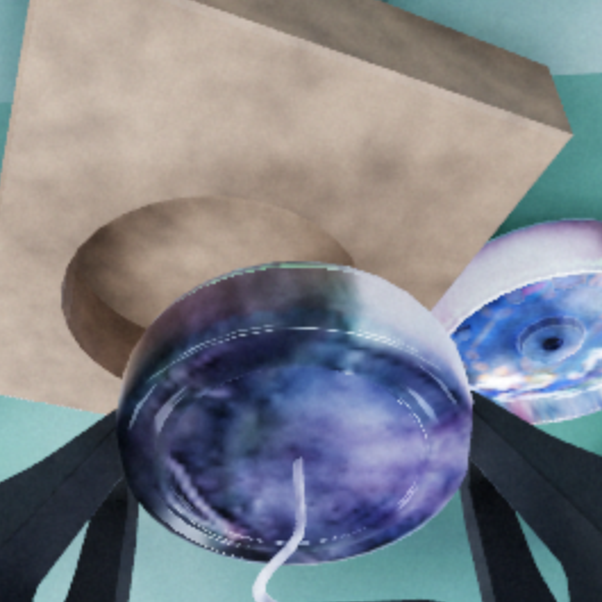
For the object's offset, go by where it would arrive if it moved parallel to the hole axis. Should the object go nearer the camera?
No
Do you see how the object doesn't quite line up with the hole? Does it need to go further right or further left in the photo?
It needs to go further left.
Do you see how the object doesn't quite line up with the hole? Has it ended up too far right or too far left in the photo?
It's ended up too far right.
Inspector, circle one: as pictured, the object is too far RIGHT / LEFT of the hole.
Right
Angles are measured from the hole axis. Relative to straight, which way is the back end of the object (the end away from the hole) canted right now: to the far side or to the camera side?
Camera side
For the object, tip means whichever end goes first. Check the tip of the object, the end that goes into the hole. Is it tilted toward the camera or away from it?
Away from it
